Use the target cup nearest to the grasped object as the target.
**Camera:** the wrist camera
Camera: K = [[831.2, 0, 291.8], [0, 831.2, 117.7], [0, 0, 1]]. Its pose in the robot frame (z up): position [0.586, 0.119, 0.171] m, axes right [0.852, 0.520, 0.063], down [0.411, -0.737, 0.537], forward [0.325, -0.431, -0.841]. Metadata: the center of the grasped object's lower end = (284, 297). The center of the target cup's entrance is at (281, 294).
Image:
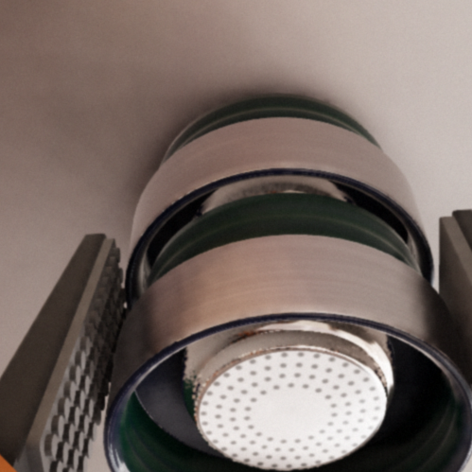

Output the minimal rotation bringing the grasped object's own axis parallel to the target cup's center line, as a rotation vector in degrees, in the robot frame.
[-1, 0, 0]

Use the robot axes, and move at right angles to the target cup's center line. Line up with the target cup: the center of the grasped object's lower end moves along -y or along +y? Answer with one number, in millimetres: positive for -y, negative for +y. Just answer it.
0

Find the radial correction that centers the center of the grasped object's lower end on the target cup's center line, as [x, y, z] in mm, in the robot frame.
[-0.6, -0.1, 0.0]

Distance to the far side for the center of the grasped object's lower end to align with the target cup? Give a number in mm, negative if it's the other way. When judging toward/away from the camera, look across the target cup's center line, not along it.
0

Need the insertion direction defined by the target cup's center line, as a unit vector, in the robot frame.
[0.00, 0.00, -1.00]
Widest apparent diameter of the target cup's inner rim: 294 px
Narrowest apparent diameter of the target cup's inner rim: 214 px
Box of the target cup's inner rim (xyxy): [132, 175, 425, 391]
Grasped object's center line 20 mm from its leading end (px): (288, 370)
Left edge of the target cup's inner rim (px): (133, 306)
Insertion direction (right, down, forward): [-0.06, -0.54, 0.84]
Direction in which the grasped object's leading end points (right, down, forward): [-0.05, -0.55, 0.83]
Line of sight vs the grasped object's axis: 45.5°
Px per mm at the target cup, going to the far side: 3.3
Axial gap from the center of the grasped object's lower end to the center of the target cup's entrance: 1 mm
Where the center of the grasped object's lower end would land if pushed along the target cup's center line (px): (283, 294)
